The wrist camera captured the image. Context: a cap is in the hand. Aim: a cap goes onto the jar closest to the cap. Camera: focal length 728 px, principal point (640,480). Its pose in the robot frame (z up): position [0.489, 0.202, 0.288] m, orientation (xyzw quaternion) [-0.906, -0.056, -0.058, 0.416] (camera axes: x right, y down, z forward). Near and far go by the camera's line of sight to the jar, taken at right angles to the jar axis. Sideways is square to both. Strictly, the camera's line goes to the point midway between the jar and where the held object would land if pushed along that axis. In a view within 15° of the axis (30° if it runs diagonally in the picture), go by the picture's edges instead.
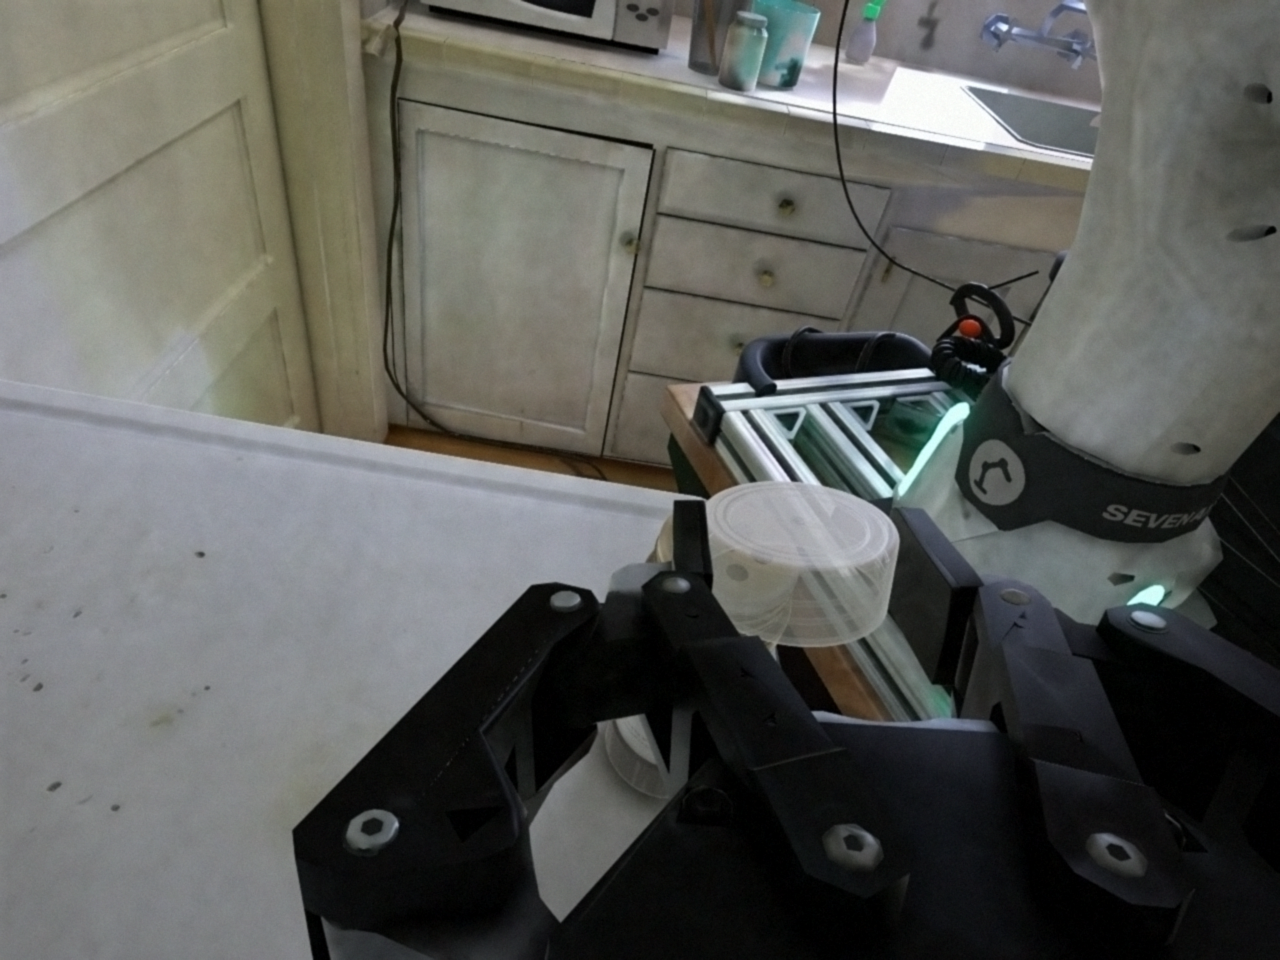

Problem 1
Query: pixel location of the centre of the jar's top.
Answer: (730,547)
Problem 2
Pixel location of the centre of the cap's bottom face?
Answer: (788,589)
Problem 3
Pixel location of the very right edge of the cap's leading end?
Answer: (887,608)
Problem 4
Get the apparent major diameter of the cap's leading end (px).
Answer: 195 px
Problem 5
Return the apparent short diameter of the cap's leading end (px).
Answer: 101 px
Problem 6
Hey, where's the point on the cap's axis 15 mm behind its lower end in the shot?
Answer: (796,532)
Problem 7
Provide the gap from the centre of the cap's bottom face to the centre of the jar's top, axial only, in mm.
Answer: 16.3 mm
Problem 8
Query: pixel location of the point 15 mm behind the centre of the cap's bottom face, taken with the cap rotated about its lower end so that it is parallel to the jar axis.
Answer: (808,544)
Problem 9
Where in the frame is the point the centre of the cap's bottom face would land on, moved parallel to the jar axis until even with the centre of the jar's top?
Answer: (770,632)
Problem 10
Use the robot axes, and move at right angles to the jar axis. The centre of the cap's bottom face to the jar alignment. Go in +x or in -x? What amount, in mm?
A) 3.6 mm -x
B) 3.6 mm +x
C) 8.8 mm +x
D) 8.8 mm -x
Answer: D
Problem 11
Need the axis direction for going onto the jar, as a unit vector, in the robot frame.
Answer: [0.00, 0.00, -1.00]
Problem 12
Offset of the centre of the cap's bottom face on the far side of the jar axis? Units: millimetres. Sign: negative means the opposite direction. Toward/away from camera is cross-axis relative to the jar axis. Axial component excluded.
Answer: -23.1
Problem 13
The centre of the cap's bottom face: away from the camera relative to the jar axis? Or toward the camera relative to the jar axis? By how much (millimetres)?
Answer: Toward, 23.1 mm
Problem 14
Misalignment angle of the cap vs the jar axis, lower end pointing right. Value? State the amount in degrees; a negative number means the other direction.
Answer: 13
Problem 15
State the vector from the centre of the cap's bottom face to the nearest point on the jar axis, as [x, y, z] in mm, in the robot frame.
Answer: [-8.8, 27.4, 0.0]
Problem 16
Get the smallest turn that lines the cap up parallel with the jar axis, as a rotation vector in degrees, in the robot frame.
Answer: [16, 8, 0]
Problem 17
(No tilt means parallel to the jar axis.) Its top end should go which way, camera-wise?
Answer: Toward the camera.
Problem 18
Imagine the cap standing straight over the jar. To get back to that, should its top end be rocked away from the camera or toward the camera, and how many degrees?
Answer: Toward the camera, 13 degrees.
